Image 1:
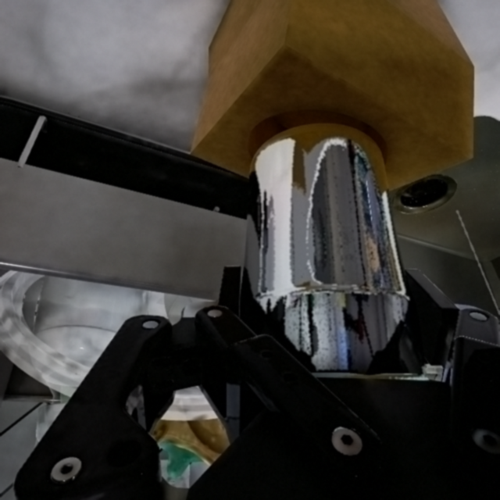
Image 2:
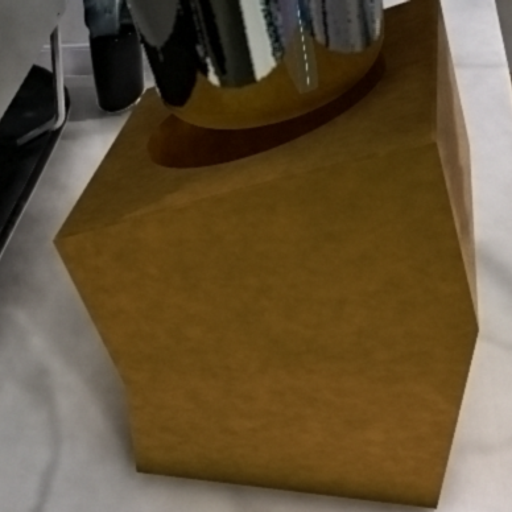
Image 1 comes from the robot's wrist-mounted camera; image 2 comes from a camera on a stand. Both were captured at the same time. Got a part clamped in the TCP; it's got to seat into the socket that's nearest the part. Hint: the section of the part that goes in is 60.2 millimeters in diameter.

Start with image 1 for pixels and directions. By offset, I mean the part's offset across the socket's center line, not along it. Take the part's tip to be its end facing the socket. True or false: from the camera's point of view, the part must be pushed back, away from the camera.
True
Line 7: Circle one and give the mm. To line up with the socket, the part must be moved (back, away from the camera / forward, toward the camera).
Back, away from the camera, 4.8 mm
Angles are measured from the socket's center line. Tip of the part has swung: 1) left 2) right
1
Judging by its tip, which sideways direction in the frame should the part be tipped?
Right
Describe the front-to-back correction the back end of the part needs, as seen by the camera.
Leaning away from the camera
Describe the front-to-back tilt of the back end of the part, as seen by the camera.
Leaning toward the camera
